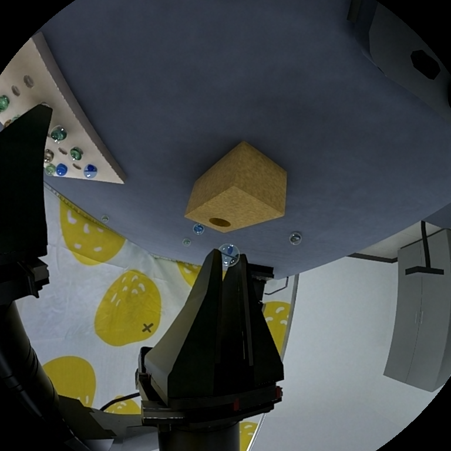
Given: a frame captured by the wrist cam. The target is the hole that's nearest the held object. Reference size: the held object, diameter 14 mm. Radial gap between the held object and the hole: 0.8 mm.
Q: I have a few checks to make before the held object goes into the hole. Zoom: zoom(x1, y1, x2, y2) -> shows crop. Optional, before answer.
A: zoom(180, 190, 300, 310)
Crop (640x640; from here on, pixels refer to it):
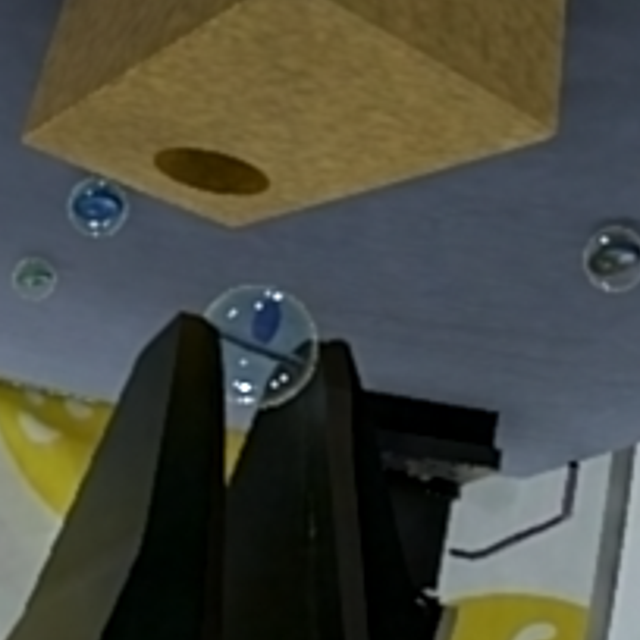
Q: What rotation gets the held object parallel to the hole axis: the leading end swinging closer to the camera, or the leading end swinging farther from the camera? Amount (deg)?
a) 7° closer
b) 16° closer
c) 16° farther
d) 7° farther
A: c
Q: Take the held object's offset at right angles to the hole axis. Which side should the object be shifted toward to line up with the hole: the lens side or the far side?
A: the far side
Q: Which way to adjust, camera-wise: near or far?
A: Far.
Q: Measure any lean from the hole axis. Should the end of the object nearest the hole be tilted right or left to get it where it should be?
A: left
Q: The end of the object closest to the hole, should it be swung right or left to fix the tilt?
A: It should be swung left.
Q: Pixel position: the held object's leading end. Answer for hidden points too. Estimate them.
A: (278, 289)
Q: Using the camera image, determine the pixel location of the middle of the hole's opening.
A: (211, 172)
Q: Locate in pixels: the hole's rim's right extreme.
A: (270, 185)
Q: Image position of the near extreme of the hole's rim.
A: (213, 150)
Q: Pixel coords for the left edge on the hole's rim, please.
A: (152, 160)
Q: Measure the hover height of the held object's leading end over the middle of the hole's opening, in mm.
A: 15.8
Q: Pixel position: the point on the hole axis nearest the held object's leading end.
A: (185, 289)
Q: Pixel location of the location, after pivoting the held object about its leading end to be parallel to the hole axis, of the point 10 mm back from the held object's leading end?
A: (261, 373)
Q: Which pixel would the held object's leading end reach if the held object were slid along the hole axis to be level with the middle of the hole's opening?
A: (302, 164)
